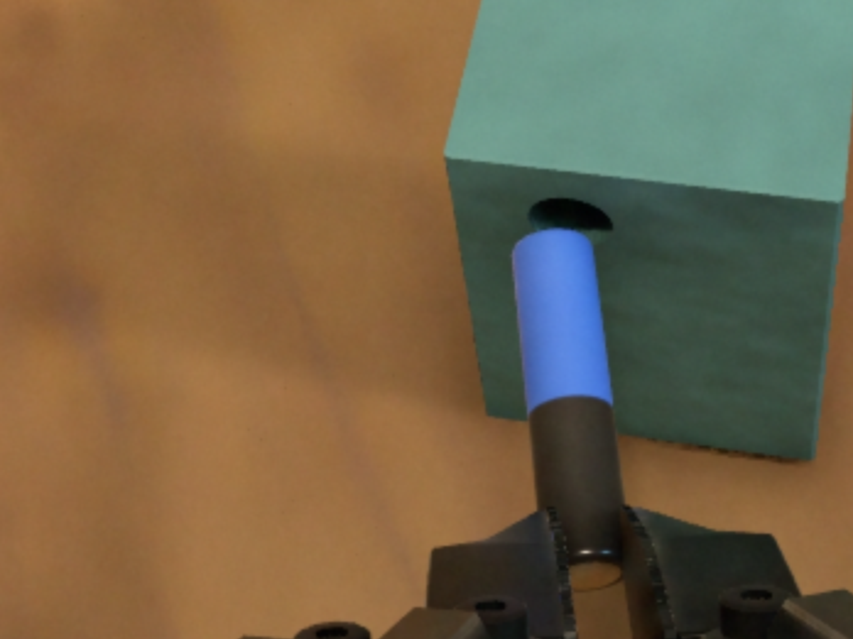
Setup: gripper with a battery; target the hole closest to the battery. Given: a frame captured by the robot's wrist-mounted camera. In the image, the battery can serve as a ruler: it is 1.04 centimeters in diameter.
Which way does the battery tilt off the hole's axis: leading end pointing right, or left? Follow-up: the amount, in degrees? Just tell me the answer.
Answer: Left, 15 degrees

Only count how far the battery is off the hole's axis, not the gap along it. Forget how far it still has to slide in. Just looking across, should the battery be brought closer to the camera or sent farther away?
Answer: farther away

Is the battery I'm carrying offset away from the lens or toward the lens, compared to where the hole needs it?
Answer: It's offset toward the lens.

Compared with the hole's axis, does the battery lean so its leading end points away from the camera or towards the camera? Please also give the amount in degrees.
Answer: Away, 1 degree

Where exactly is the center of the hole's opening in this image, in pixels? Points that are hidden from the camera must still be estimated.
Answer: (570, 222)

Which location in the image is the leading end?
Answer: (551, 241)

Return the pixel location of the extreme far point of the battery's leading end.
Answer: (547, 262)

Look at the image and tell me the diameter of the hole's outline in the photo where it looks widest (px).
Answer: 87 px

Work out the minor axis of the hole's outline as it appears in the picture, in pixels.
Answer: 46 px

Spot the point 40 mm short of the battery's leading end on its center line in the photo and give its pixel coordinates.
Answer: (584, 540)

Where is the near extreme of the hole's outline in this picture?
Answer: (574, 199)

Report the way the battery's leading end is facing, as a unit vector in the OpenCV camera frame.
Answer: [-0.09, -0.76, 0.65]

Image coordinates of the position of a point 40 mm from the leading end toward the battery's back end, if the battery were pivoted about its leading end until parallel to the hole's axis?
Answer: (492, 536)

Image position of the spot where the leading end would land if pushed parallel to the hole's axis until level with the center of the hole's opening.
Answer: (557, 209)

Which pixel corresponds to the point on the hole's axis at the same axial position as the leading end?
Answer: (564, 254)
